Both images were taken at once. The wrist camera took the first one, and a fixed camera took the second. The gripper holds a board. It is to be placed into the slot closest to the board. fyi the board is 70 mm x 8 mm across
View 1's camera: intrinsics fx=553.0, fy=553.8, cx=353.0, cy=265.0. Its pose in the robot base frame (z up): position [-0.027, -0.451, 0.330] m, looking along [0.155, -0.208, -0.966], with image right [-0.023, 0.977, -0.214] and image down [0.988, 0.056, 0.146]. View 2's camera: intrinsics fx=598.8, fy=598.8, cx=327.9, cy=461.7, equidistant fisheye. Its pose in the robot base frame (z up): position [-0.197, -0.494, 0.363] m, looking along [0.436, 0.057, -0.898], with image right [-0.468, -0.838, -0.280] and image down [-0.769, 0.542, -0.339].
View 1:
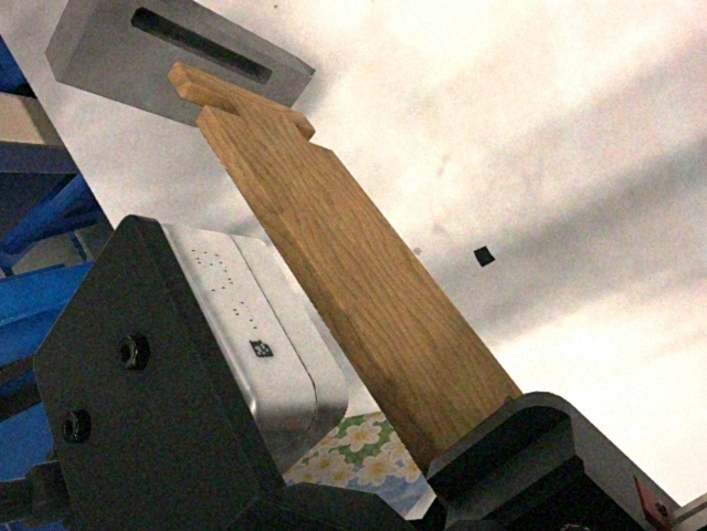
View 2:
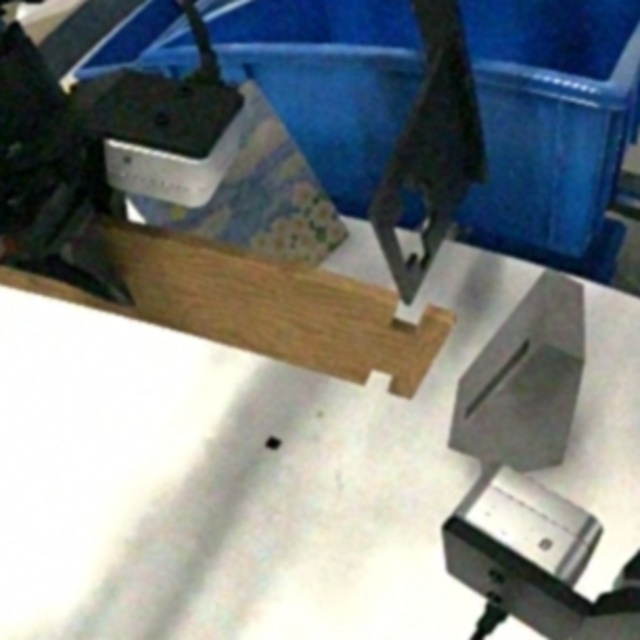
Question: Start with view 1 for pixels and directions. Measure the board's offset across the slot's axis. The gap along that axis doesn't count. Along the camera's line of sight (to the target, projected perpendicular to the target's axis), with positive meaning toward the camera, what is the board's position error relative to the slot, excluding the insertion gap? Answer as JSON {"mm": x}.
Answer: {"mm": -1.6}
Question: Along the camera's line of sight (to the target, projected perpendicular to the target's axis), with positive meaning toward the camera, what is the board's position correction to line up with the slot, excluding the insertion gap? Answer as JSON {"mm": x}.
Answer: {"mm": 1.6}
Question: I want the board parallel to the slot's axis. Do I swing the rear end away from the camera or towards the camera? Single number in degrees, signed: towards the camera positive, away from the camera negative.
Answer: 3
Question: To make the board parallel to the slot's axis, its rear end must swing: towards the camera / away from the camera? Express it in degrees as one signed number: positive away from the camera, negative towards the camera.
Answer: -3
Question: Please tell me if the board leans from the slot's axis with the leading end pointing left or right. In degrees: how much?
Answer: left, 2°
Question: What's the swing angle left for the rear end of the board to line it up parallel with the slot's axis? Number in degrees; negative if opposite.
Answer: 2
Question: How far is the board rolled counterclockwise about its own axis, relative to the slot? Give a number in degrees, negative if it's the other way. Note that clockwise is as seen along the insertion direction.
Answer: -1
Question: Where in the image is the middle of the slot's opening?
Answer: (209, 50)
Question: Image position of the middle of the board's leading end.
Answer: (241, 96)
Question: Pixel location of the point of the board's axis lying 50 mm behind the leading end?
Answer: (301, 178)
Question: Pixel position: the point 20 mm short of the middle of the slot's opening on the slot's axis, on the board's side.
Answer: (226, 76)
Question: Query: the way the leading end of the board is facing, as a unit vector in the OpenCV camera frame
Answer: [-0.53, -0.74, 0.42]
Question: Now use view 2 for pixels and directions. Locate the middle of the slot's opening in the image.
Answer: (494, 382)
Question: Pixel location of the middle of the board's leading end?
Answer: (432, 360)
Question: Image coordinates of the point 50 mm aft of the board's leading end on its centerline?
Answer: (334, 329)
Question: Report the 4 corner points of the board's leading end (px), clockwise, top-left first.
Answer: (457, 311), (455, 324), (411, 402), (413, 389)
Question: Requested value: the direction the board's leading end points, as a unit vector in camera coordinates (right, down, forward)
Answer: [0.96, 0.29, 0.04]
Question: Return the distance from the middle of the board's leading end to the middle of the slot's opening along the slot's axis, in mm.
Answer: 32.9 mm
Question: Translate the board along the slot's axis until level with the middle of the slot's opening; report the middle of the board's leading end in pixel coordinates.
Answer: (493, 383)
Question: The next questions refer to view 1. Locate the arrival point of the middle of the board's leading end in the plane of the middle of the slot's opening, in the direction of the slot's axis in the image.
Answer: (212, 52)
